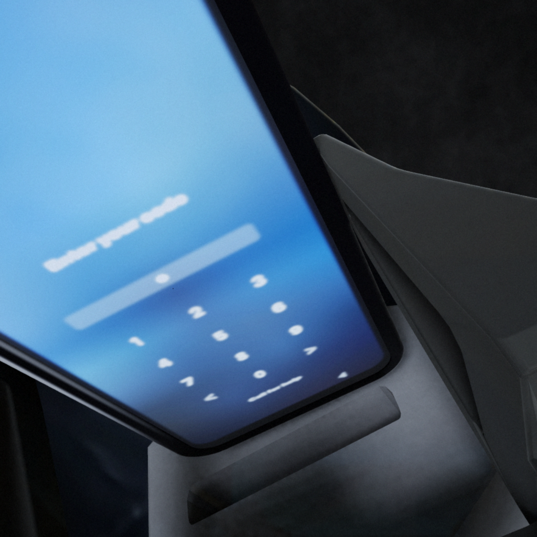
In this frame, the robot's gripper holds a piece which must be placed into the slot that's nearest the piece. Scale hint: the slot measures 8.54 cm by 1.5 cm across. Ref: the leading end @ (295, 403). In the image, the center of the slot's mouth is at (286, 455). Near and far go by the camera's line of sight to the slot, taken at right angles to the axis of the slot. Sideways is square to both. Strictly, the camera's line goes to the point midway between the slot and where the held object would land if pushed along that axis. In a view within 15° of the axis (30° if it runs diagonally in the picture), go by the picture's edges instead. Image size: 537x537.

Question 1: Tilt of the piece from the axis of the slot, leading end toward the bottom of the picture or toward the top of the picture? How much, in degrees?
up, 0.5 deg
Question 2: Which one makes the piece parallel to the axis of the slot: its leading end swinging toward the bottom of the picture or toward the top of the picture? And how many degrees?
down, 0.5 deg
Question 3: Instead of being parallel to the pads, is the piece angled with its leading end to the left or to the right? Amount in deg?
right, 0.1 deg
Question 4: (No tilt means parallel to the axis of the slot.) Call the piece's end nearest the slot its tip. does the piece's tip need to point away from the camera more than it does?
no
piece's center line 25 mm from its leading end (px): (268, 376)
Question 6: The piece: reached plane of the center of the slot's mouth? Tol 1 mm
no
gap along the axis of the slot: 13.6 mm
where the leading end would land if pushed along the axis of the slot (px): (314, 421)
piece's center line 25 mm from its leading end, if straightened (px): (257, 365)
